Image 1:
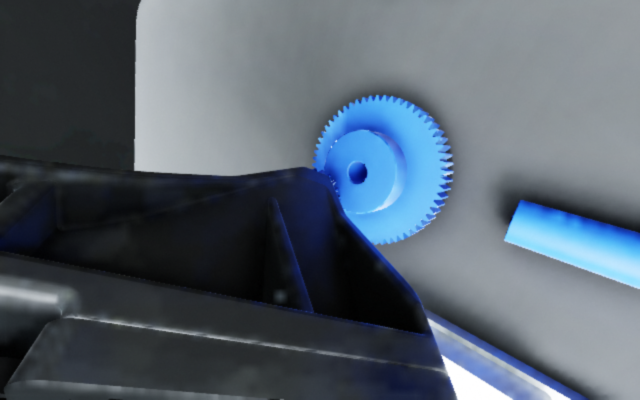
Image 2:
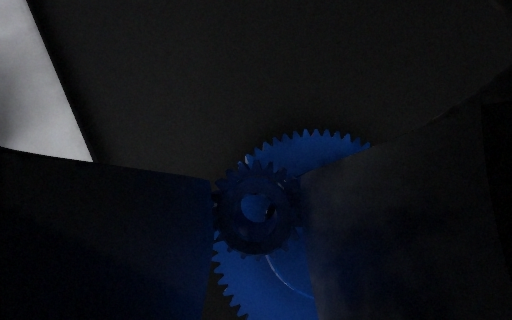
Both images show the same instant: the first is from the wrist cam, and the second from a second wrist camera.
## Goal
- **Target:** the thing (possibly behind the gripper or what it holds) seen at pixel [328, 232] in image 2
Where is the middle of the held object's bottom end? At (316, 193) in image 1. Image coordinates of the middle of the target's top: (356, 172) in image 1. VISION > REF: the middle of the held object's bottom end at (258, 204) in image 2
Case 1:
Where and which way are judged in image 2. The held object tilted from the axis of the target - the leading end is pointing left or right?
Right
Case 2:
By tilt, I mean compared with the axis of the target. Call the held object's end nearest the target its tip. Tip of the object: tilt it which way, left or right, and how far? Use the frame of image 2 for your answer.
4° to the left
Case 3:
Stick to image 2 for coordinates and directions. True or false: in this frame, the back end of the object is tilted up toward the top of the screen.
False
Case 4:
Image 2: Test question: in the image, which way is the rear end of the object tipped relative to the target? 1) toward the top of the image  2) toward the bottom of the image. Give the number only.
2
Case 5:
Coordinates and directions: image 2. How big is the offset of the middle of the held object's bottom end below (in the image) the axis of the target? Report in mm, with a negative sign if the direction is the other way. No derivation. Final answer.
-6.4
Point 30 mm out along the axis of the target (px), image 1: (309, 174)
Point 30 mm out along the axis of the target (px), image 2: (364, 221)
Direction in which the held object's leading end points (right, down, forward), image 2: [0.04, 0.00, 1.00]
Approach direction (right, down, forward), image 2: [-0.03, 0.25, 0.97]
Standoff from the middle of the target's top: 4.4 mm
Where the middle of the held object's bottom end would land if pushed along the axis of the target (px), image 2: (257, 207)
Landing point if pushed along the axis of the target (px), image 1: (323, 193)
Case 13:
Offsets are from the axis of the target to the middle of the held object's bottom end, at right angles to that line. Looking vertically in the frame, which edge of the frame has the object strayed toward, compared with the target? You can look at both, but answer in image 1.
The bottom edge
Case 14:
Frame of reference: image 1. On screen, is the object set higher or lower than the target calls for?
lower
